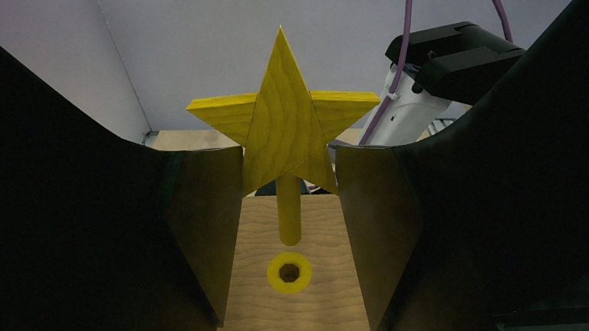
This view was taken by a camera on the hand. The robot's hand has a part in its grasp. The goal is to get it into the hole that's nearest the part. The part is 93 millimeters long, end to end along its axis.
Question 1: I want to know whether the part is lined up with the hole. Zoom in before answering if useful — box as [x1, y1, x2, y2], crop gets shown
[250, 180, 380, 310]
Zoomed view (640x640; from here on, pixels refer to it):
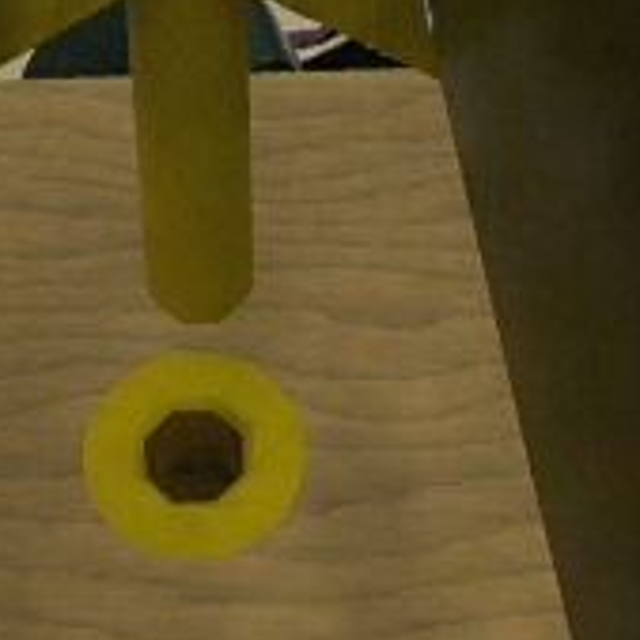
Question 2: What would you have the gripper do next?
Swing the part's top 14 deg towards the camera, pivoting on its lower end. Shift the part 1.7 mm left. Then guide it straight in.
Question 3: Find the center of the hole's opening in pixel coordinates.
(193, 450)
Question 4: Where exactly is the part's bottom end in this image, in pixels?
(201, 296)
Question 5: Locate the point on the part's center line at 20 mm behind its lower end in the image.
(192, 129)
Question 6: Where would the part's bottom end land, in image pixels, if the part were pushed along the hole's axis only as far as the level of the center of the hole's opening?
(209, 448)
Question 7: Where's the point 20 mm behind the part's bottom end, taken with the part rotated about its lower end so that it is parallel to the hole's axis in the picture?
(194, 168)
